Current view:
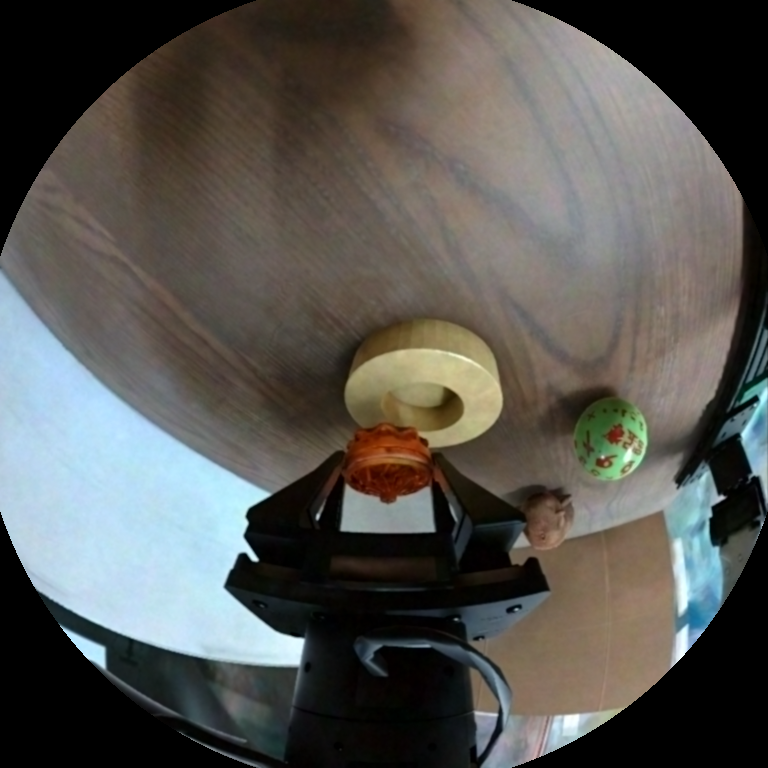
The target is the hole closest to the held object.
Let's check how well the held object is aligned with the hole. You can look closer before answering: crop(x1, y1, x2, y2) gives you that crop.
crop(300, 330, 530, 560)
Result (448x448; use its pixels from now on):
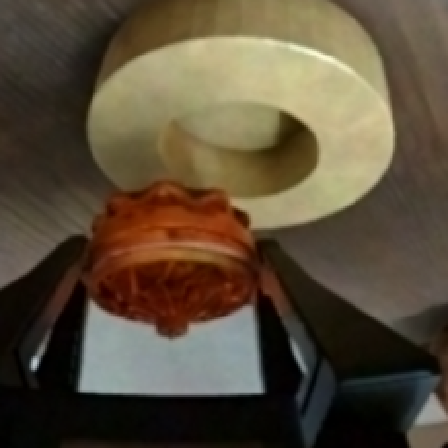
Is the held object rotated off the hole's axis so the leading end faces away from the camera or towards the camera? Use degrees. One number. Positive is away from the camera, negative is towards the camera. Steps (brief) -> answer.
If it were straight, the held object would be seen about 62° from end-on
It's seen about 58° from end-on
Its tail end leans 62 - 58 = 4° towards the camera, so its leading end points away from the camera
Final answer: 4
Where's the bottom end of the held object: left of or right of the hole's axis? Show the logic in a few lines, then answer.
Leading end at [171, 227], hole at [239, 155]
Gap along the axis ≈ 26.2 mm
Pushed straight in, it lands at [180, 159]
Its miss has a component of 57.5 px left
Scale that way ≈ 2.98 px/mm
Offset = 57.5 / 2.98 = 19.3 mm
Final answer: Left
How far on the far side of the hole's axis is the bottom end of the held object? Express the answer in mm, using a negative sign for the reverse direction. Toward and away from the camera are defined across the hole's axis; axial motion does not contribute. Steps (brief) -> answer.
Leading end at [171, 227], hole at [239, 155]
Gap along the axis ≈ 26.2 mm
Pushed straight in, it lands at [180, 159]
Its miss has a component of 10.2 px away from the camera
Scale that way ≈ 1.74 px/mm
Offset = 10.2 / 1.74 = 5.9 mm
Final answer: 5.9
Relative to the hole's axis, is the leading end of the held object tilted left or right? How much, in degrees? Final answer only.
Left, 8 degrees
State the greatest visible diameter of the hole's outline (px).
162 px
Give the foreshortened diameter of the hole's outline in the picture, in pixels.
97 px
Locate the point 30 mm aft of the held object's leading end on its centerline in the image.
[171, 315]
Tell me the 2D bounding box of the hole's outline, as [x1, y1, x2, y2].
[158, 100, 320, 198]
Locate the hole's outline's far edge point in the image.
[231, 197]
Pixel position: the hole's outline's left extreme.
[158, 147]
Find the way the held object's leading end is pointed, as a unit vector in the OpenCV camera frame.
[0.00, -0.70, 0.71]
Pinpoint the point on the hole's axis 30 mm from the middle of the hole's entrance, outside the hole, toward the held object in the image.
[233, 235]
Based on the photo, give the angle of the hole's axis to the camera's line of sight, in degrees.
54 degrees
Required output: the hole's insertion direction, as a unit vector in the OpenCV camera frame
[0.14, -0.75, 0.65]
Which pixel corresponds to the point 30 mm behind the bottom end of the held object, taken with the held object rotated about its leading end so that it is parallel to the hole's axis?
[157, 316]
